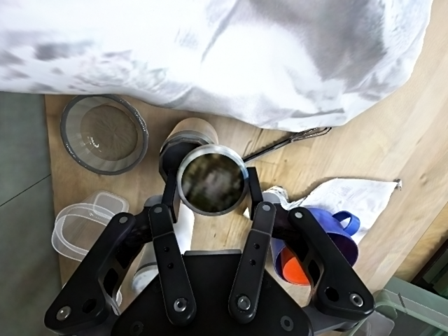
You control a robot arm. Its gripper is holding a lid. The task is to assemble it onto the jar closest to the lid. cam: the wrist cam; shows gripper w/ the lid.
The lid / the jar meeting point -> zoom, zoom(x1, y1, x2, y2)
zoom(110, 90, 310, 290)
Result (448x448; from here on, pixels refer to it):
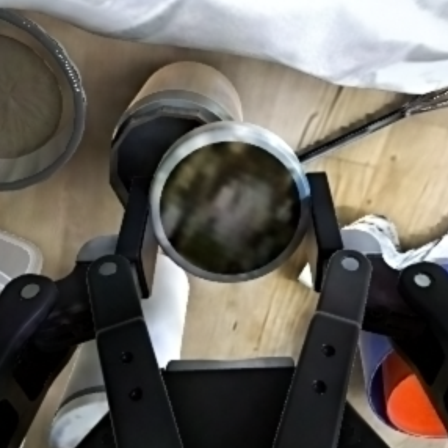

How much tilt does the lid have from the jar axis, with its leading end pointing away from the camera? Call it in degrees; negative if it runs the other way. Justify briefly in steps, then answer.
If it were straight, the lid would be seen about 27° from end-on
It's seen about 21° from end-on
Its rear end leans 27 - 21 = 6° towards the camera, so its leading end points away from the camera
Answer: 6

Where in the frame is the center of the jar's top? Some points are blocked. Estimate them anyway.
[174, 174]

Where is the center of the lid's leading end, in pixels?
[230, 197]

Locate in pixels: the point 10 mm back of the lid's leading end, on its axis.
[231, 208]

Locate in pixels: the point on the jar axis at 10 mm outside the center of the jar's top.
[171, 186]

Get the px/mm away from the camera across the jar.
2.4

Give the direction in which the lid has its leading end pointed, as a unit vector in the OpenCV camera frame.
[-0.07, -0.32, 0.95]

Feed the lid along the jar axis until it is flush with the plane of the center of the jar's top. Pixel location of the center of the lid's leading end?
[230, 179]

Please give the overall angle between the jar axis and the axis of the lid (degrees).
6 degrees
